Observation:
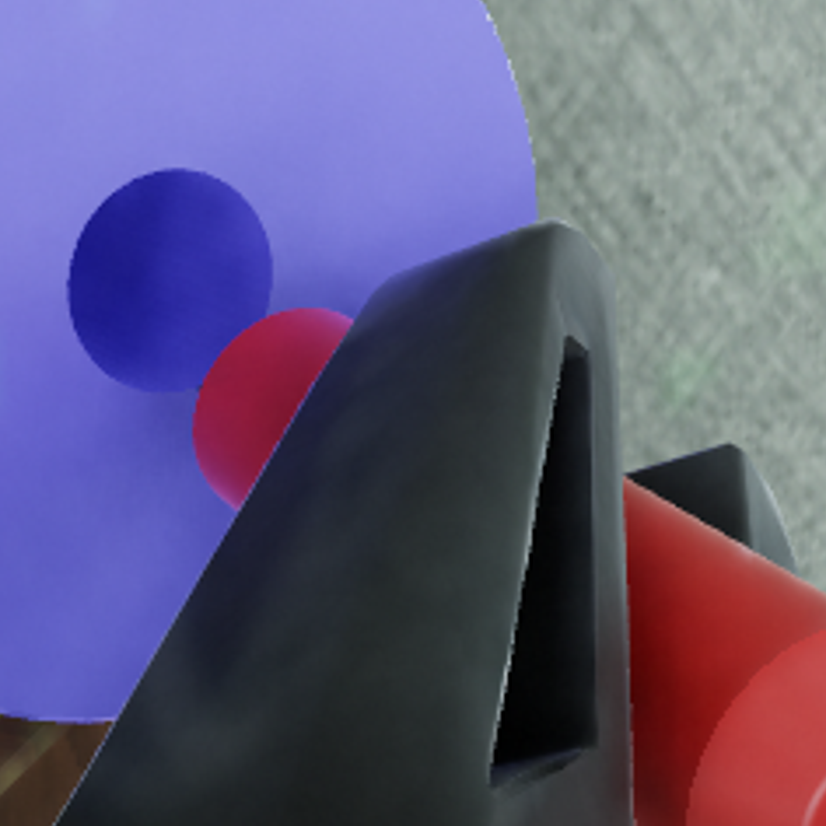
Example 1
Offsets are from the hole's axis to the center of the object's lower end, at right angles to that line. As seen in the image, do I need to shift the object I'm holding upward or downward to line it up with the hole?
upward

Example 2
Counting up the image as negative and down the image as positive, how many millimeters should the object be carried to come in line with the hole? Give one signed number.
-3.5 mm

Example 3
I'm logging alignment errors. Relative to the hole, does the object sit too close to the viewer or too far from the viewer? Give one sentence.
It sits too far from the viewer.

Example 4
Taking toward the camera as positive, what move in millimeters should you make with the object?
3.3 mm

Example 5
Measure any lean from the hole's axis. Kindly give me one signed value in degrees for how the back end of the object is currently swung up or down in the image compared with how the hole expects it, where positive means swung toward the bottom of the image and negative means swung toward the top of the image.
+6°
